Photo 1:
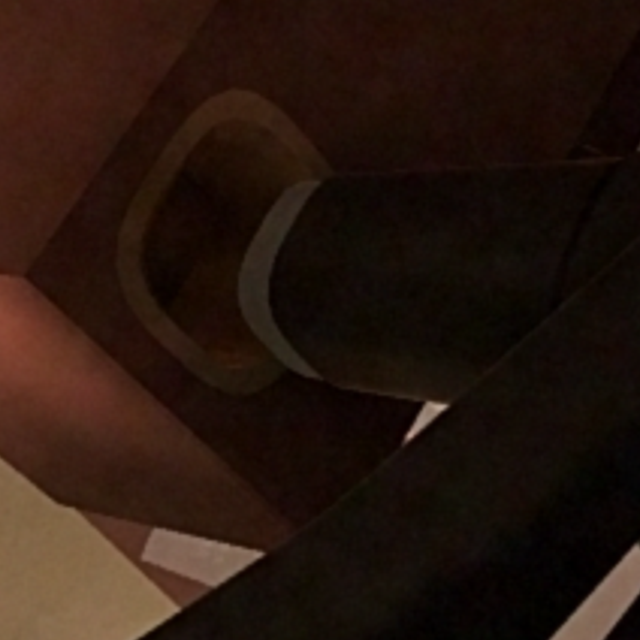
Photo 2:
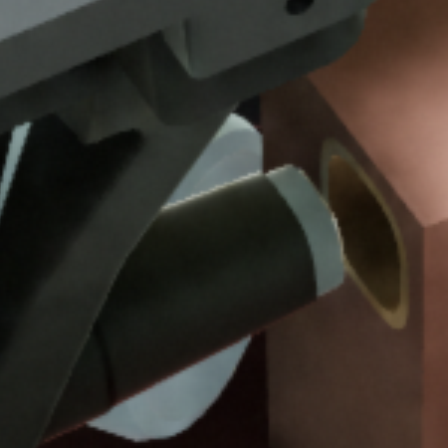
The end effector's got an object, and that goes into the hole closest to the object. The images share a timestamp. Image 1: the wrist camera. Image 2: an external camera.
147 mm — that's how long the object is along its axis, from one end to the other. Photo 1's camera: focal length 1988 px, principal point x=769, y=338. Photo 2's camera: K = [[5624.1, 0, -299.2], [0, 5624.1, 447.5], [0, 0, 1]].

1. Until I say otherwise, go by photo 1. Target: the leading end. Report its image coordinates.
x=302, y=279
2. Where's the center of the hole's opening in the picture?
x=242, y=243
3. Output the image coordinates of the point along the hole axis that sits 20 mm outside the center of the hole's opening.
x=483, y=271
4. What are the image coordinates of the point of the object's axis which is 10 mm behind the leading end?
x=426, y=286
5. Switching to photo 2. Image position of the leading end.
x=320, y=222
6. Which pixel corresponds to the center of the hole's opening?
x=364, y=233
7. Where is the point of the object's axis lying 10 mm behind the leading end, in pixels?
x=225, y=264
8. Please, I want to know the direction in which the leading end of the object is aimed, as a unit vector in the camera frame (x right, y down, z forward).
[0.91, -0.40, 0.14]
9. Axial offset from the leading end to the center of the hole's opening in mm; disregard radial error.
3.0 mm
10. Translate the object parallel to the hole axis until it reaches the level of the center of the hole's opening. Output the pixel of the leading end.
x=348, y=211
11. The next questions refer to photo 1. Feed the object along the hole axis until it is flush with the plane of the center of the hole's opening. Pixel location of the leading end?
x=269, y=275
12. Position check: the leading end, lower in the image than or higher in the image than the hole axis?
Lower
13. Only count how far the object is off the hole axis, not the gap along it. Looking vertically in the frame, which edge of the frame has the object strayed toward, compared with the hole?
The bottom edge
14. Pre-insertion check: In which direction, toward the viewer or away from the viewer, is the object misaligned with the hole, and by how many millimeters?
Away from the viewer, 2.6 mm
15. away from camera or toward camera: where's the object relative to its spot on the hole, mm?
away from camera, 2.6 mm
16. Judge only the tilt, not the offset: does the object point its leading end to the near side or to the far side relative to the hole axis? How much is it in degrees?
3° to the near side
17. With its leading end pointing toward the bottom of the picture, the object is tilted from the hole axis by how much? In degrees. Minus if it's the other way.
3
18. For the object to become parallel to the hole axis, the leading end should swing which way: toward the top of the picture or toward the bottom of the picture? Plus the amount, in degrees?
3° up
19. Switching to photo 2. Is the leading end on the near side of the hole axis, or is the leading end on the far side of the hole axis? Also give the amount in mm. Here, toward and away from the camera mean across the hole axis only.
1.9 mm to the far side
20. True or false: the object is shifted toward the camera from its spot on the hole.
False
